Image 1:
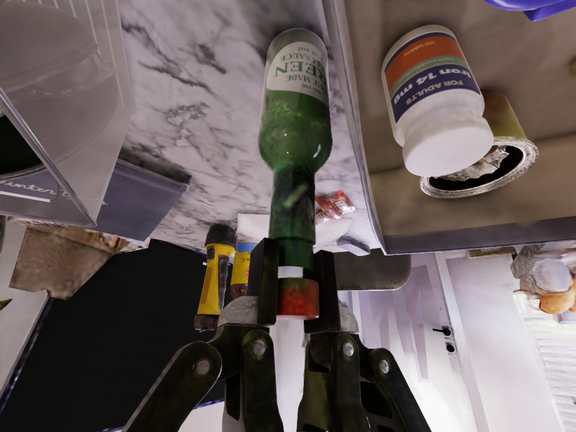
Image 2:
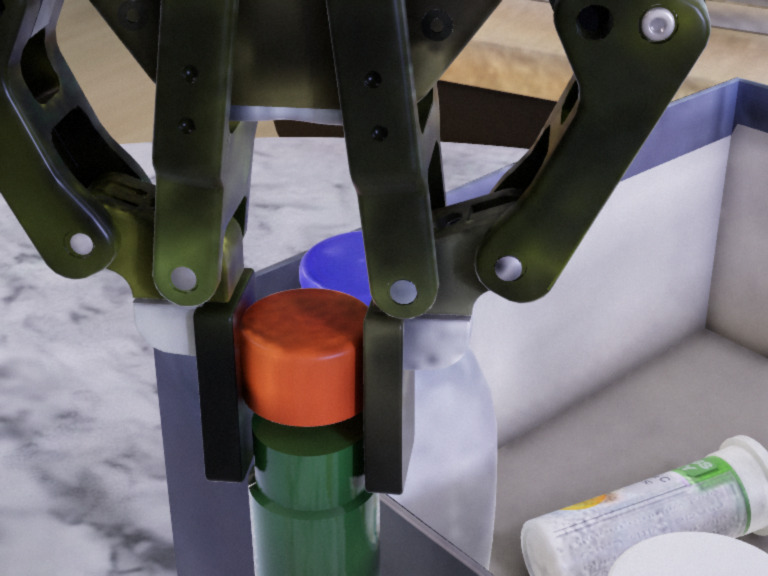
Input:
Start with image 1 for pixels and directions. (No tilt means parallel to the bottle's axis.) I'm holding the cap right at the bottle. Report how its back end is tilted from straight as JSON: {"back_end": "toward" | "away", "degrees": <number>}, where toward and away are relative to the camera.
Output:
{"back_end": "toward", "degrees": 2.0}
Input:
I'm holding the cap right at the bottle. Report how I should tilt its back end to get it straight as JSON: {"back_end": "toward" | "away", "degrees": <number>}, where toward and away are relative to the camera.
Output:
{"back_end": "away", "degrees": 2.0}
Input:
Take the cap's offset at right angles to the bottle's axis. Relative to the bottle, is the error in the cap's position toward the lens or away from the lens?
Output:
Toward the lens
